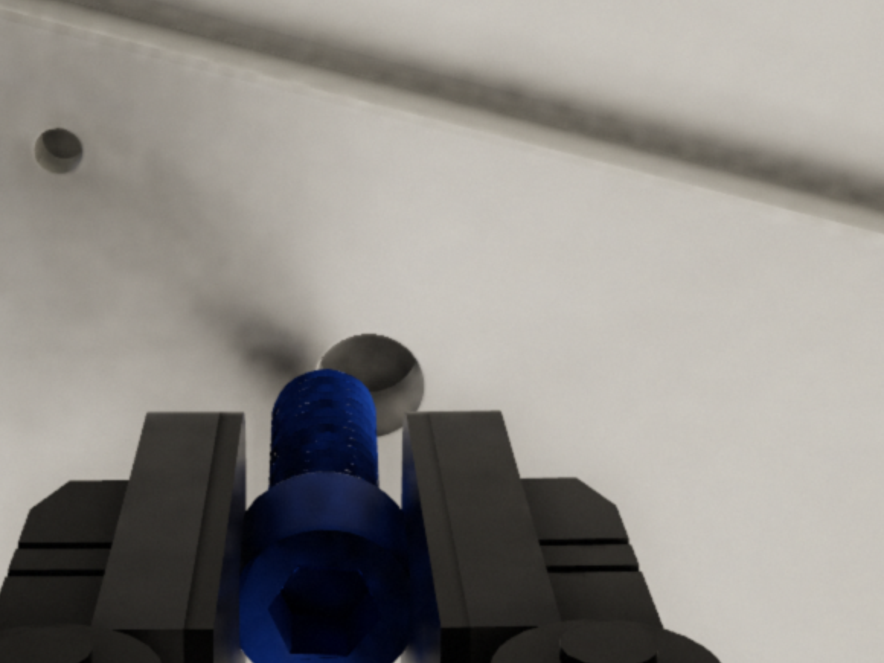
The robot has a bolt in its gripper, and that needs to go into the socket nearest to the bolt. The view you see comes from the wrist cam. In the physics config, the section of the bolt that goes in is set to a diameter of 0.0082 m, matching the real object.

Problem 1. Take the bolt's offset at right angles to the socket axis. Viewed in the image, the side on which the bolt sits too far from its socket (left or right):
Left
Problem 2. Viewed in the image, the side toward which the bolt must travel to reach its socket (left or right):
Right
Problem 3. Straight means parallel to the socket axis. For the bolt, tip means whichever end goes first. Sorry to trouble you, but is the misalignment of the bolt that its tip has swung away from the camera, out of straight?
No
